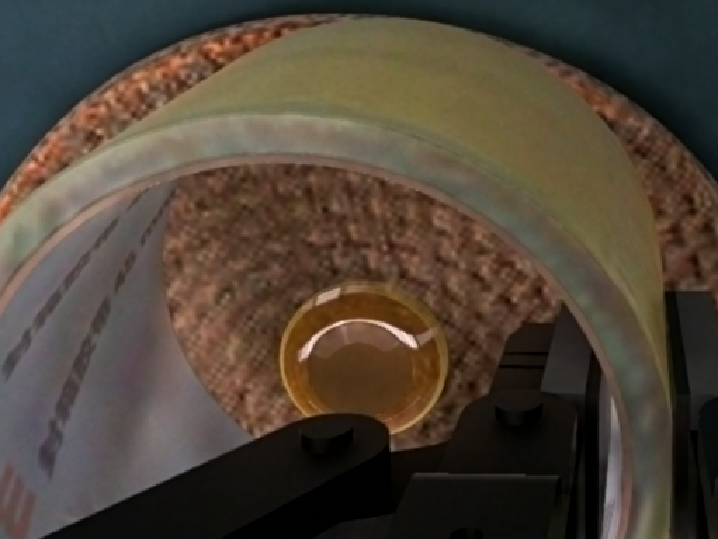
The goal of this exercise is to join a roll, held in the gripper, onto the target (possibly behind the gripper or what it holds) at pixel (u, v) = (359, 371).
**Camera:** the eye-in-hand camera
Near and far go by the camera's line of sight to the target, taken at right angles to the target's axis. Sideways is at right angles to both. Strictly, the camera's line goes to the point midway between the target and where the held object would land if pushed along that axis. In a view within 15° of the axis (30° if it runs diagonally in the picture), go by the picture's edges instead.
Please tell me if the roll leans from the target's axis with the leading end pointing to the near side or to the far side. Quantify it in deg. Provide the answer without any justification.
near side, 1°
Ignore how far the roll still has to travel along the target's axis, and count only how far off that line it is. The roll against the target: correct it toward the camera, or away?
away
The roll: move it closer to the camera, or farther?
Farther
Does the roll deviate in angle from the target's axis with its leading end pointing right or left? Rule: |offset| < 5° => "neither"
neither
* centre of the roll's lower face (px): (394, 279)
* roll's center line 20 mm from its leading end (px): (365, 338)
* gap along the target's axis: 9.1 mm
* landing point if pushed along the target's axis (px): (405, 257)
